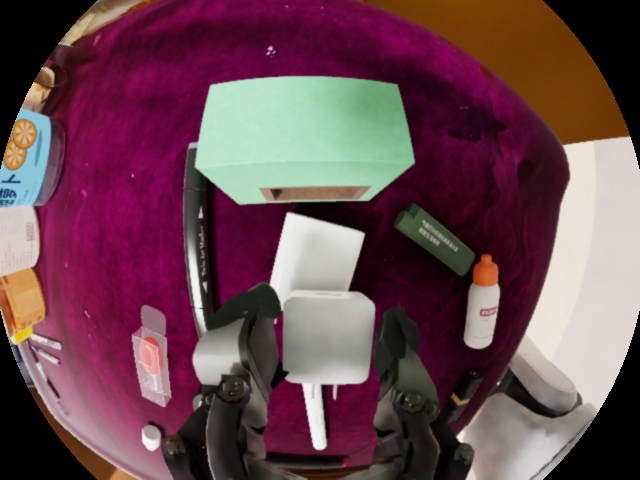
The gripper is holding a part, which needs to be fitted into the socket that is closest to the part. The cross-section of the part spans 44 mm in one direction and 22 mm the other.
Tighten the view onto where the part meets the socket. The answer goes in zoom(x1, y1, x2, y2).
zoom(170, 110, 500, 440)
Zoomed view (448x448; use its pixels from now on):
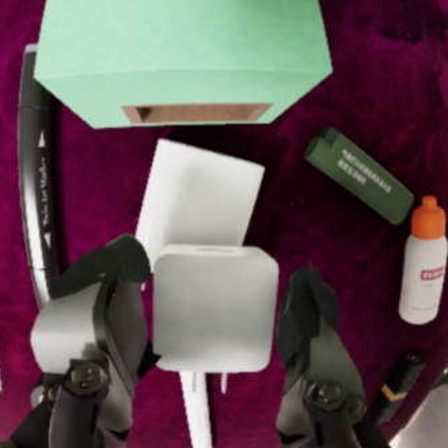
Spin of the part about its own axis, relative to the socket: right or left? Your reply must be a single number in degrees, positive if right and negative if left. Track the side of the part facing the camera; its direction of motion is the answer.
-3.7
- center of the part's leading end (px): (216, 250)
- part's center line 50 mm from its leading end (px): (210, 365)
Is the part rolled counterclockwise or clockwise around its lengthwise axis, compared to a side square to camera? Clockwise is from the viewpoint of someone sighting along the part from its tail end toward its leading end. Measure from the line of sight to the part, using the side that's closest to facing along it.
clockwise
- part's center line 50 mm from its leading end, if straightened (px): (219, 364)
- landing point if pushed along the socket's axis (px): (210, 111)
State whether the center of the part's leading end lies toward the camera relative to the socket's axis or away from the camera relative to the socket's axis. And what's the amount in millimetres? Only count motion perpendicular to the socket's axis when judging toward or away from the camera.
toward, 2.2 mm
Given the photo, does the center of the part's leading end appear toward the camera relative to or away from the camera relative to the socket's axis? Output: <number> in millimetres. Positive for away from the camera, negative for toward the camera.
-2.2
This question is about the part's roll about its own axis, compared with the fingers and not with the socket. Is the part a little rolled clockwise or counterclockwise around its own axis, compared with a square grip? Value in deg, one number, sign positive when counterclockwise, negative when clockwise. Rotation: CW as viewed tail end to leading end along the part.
-1.5
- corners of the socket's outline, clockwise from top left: (135, 107), (259, 105), (245, 120), (142, 122)
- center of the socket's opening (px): (196, 113)
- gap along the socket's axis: 53.0 mm
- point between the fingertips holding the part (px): (216, 276)
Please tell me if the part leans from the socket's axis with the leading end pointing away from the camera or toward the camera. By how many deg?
away, 0.2°
